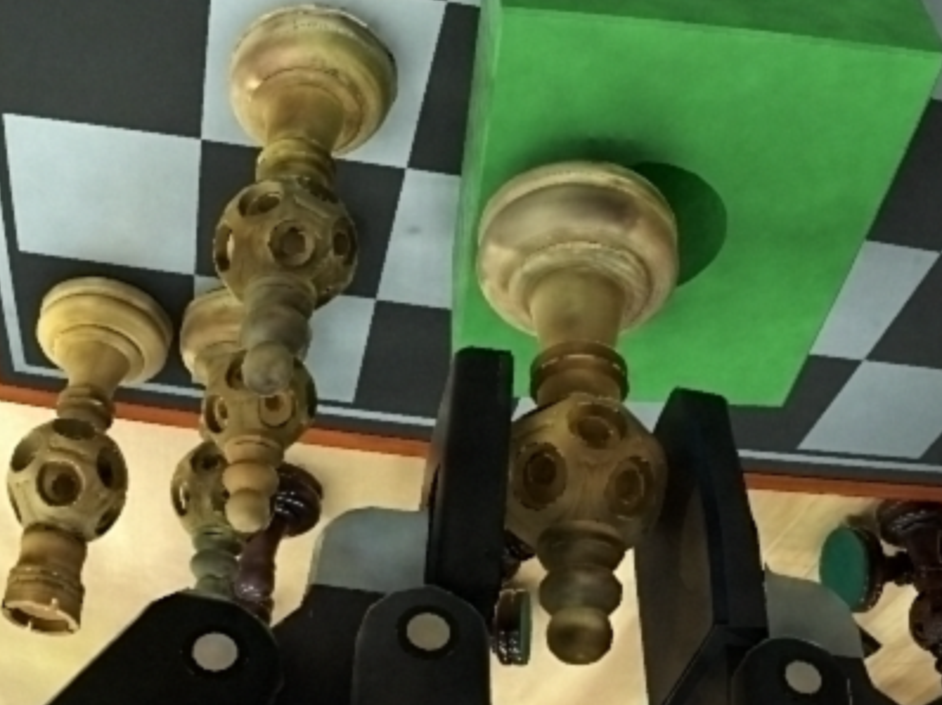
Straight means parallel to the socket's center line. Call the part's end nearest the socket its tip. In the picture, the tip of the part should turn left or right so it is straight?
left

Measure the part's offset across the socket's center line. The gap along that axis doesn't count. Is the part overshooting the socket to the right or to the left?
left

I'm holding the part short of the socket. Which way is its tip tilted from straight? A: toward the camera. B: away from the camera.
B

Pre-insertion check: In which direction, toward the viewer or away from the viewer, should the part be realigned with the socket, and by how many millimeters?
Away from the viewer, 11.6 mm
